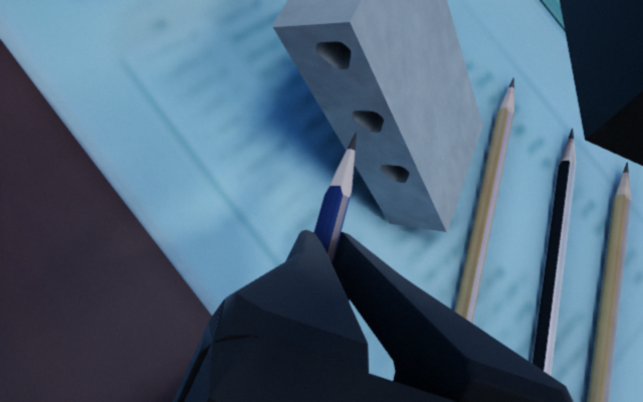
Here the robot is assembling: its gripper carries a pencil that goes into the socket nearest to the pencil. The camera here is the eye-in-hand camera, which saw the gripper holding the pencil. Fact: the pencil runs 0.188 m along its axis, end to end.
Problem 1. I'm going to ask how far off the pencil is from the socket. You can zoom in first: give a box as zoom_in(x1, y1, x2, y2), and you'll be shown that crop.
zoom_in(240, 80, 400, 240)
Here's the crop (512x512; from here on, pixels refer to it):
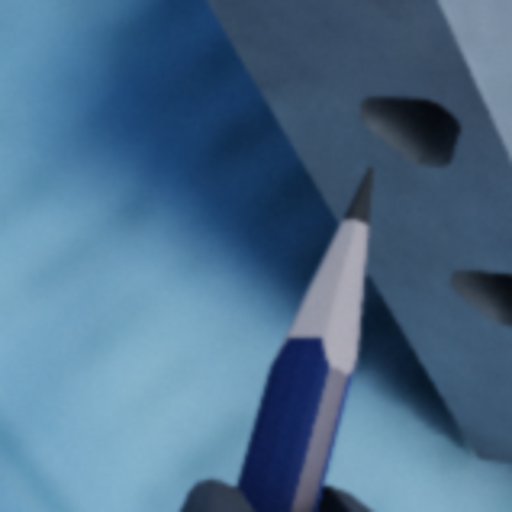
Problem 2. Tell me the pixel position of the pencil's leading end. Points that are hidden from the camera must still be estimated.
(370, 168)
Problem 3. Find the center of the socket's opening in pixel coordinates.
(412, 128)
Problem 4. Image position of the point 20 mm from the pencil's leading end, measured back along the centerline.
(316, 370)
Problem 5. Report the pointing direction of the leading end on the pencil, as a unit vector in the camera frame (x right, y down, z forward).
[0.25, -0.88, 0.40]
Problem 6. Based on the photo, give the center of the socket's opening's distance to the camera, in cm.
15.9 cm
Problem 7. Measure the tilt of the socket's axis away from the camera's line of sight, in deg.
56.1 degrees
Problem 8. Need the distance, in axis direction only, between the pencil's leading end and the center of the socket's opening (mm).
4.3 mm
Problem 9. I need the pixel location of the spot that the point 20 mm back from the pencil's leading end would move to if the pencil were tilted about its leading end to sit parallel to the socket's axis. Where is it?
(285, 357)
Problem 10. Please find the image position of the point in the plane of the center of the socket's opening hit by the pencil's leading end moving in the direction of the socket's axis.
(388, 130)
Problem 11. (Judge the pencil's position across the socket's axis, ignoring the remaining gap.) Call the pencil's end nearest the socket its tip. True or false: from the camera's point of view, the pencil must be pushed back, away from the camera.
False
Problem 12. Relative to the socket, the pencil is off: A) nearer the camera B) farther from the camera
B
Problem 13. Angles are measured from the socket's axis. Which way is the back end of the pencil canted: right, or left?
It's canted right.
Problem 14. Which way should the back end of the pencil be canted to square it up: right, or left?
It should be canted left.
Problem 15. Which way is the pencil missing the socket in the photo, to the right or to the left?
It's missing it to the left.
